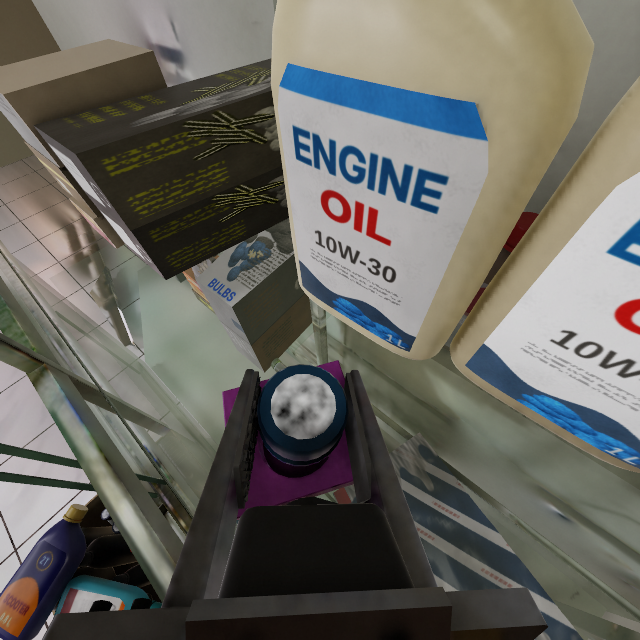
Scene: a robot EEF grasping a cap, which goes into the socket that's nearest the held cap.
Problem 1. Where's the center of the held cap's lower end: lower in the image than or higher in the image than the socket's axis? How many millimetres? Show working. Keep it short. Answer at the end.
Bottom at [301, 419], socket at [296, 433]
Gap along the axis ≈ 23.1 mm
Pushed straight in, it lands at [305, 431]
Its miss has a component of 2.3 px up in the image
Scale that way ≈ 1.86 px/mm
Offset = 2.3 / 1.86 = 1.2 mm
Answer: higher, 1.2 mm
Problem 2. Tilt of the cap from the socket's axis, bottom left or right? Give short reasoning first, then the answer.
Bottom at [301, 419]
20 mm back along its center line: [303, 407]
If it were straight, that would be at [297, 406]
The difference has a component of 6.1 px right
At about 2.26 px/mm, that's 6.1 / 2.26 = 2.7 mm
Its upper end leans asin(2.7 / 20) = 8° that way, so its bottom points left
Answer: left
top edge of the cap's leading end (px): [303, 379]
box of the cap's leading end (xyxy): [258, 379, 343, 466]
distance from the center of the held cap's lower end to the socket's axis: 5.4 mm
